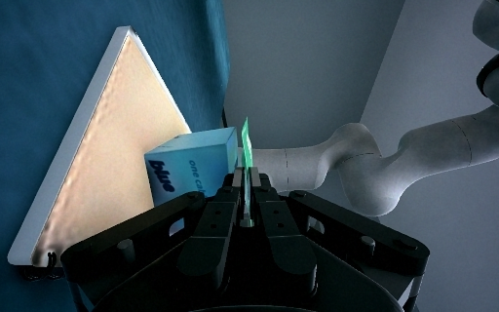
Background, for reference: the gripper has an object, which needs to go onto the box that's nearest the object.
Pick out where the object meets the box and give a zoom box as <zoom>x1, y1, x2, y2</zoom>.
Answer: <zoom>150, 100, 340, 290</zoom>
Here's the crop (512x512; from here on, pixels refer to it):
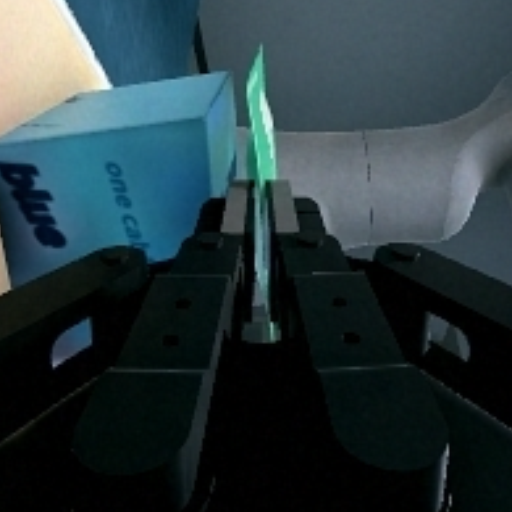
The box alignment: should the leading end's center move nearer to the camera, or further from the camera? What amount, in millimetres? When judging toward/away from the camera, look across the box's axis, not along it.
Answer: Hard to tell from this view: somewhere between 4 mm nearer and 26 mm further. A closer look or another angle would help.
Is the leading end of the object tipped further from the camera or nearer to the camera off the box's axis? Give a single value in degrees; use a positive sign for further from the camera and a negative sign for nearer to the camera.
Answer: -1
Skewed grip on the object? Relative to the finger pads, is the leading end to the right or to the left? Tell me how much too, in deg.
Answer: Can't tell exactly from this view: probably between 95 degrees left and 51 degrees left. A closer look or another angle would help.
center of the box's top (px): (230, 191)
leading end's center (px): (250, 191)
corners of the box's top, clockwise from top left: (232, 69), (247, 240), (228, 347), (204, 111)
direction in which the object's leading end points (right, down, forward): [-1.00, 0.06, 0.05]
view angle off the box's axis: 83 degrees
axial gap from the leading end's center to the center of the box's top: 7 mm
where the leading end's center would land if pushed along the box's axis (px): (230, 192)
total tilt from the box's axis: 1 degree
